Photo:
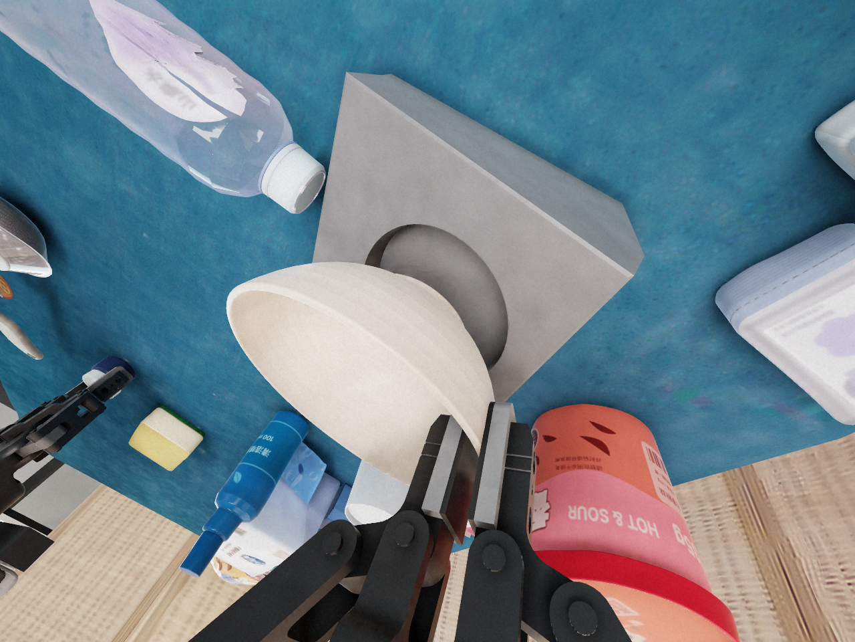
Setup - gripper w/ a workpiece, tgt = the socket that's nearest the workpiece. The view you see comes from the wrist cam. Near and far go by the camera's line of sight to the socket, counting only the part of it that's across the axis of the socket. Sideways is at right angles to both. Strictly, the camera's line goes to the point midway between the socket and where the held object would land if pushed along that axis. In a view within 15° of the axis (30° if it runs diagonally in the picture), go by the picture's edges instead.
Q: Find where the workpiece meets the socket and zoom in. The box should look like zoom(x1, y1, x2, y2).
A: zoom(290, 160, 640, 510)
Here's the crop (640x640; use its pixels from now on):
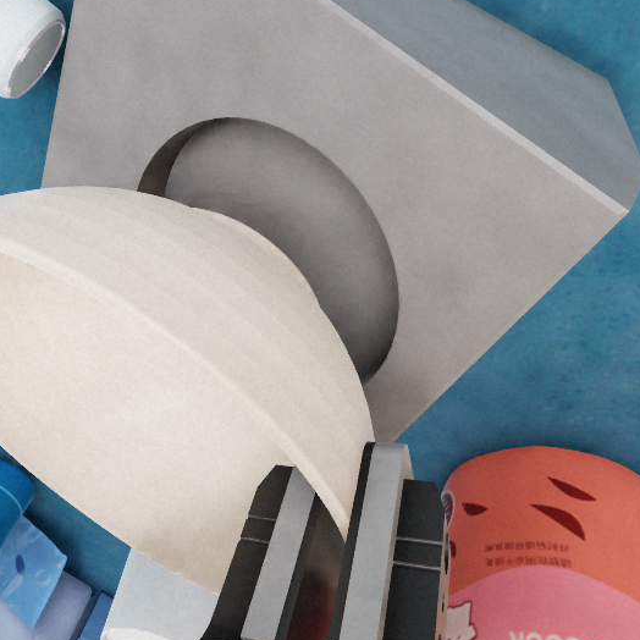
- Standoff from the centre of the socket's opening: 10.5 mm
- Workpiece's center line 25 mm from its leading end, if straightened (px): (161, 337)
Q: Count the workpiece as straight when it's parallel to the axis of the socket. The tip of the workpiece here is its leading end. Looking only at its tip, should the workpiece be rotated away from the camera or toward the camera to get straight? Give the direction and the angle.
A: Away from the camera, 8°
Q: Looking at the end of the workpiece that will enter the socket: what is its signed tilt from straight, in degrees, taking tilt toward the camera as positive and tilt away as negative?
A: 8°
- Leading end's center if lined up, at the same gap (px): (225, 288)
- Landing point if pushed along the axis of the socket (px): (249, 277)
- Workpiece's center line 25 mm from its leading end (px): (172, 360)
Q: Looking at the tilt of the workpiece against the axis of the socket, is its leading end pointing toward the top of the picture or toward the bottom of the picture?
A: Up
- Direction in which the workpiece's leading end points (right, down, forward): [0.50, -0.65, 0.58]
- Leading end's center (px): (226, 293)
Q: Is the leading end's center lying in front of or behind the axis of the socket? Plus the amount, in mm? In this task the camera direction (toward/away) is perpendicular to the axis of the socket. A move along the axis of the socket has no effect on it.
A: 0.8 mm behind
